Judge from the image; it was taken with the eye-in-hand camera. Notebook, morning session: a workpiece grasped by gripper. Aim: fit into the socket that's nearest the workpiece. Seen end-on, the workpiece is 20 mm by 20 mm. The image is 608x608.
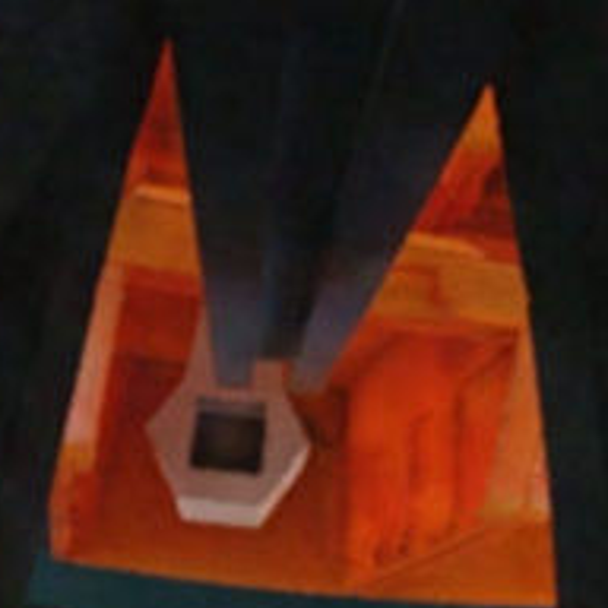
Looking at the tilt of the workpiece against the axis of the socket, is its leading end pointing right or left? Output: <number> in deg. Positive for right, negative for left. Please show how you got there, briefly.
Leading end at (271, 340)
50 mm back along its center line: (284, 265)
If it were straight, that would be at (285, 219)
The difference has a component of 1.8 px left
At about 7.18 px/mm, that's 1.8 / 7.18 = 0.3 mm
Its rear end leans asin(0.3 / 50) = 0° that way
=> 0
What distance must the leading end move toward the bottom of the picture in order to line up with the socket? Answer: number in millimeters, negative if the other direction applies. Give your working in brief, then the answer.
Leading end at (271, 340), socket at (227, 434)
Gap along the axis ≈ 85.9 mm
Pushed straight in, it lands at (259, 444)
Its miss has a component of 10.1 px toward the bottom of the picture
Scale that way ≈ 3.46 px/mm
Offset = 10.1 / 3.46 = 2.9 mm
=> -2.9
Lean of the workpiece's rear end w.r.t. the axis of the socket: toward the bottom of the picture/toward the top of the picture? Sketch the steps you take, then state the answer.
Leading end at (271, 340)
50 mm back along its center line: (284, 265)
If it were straight, that would be at (285, 219)
The difference has a component of 44.3 px toward the bottom of the picture
At about 6.45 px/mm, that's 44.3 / 6.45 = 6.9 mm
Its rear end leans asin(6.9 / 50) = 8° that way, so its leading end points toward the top of the picture
=> Down
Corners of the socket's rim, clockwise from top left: (194, 394), (268, 402), (261, 475), (184, 466)
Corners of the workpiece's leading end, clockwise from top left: (222, 286), (326, 293), (321, 395), (214, 388)
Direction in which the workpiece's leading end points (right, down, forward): [-0.02, 0.41, 0.91]
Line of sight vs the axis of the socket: 14 degrees
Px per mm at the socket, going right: 3.6
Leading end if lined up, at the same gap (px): (225, 325)
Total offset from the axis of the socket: 9.3 mm
